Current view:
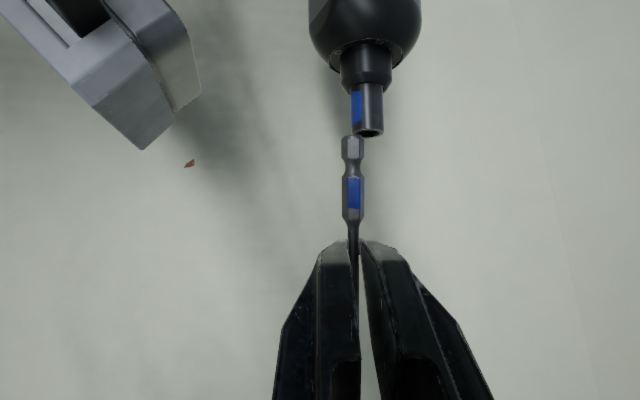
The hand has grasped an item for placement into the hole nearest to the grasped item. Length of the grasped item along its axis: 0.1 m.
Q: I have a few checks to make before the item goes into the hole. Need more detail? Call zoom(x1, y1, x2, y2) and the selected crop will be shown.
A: zoom(270, 110, 400, 240)
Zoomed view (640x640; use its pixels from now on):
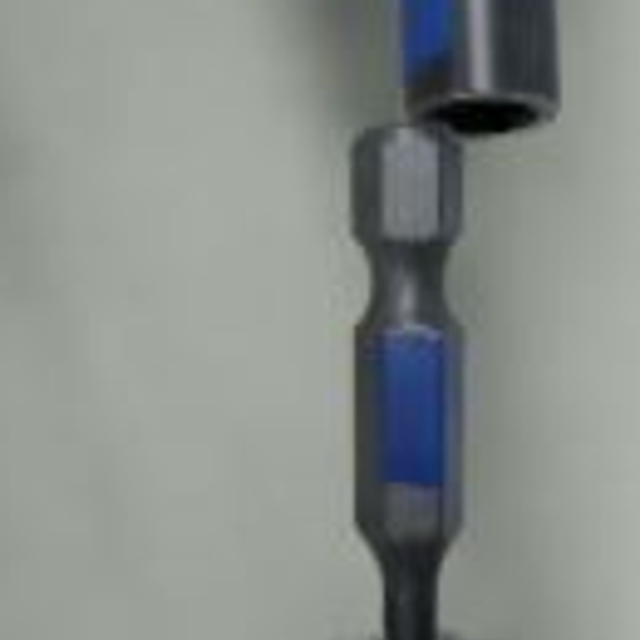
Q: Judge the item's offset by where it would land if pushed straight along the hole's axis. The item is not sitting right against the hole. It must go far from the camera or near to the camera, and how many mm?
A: Far from the camera, by 3.5 mm.
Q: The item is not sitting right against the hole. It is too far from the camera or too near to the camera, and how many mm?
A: Too near to the camera, by 3.5 mm.
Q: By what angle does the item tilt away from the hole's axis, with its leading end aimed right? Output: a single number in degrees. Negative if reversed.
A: +1
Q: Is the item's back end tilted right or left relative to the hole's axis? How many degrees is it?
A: left, 1°
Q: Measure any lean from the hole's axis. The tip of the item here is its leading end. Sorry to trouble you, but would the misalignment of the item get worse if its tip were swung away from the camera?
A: No
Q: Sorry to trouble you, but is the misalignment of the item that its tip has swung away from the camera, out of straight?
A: No
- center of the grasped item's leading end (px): (406, 126)
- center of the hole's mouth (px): (481, 119)
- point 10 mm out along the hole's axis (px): (485, 271)
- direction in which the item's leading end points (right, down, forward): [-0.02, -0.99, -0.14]
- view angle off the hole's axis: 74°
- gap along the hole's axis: 1.2 mm
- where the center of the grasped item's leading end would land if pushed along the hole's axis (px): (406, 107)
